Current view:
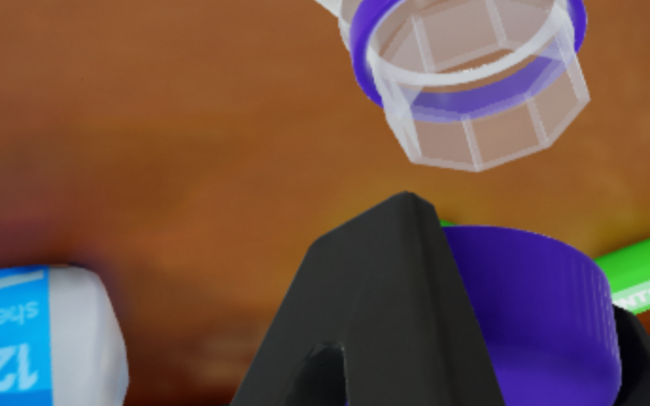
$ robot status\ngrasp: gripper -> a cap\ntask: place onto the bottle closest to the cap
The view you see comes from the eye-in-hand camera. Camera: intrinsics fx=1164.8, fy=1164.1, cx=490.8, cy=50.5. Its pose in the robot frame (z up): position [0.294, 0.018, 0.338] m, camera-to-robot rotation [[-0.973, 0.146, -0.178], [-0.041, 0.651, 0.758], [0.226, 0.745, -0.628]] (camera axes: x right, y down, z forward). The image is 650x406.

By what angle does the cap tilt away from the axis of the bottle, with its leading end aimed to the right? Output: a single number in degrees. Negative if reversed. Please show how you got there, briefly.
Leading end at (468, 298)
10 mm back along its center line: (468, 390)
If it were straight, that would be at (489, 388)
The difference has a component of 21.1 px to the left
At about 10.21 px/mm, that's 21.1 / 10.21 = 2.1 mm
Its back end leans asin(2.1 / 10) = 12° that way, so its leading end points to the right
Answer: +12
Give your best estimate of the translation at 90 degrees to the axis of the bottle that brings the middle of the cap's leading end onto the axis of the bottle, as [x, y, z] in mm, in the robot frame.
[-7.7, -0.9, 0.0]
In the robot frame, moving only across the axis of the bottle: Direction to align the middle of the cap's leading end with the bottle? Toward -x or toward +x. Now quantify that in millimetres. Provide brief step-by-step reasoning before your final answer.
Move to the right ≈ 7.7 mm, along [-0.98, -0.18, 0.00]
Move further from the camera ≈ 0.5 mm, along [-0.18, 0.98, 0.00]
x: 7.7 × -0.98 + 0.5 × -0.18 = -7.6 mm
Answer: -x, 7.6 mm
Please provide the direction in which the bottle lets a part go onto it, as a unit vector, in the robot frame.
[0.00, 0.00, -1.00]
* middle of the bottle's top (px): (490, 110)
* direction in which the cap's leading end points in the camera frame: [-0.02, -0.77, 0.64]
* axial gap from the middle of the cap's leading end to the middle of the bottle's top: 22.8 mm
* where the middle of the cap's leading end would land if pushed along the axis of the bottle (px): (426, 125)
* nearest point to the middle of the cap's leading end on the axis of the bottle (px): (540, 281)
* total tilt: 12°
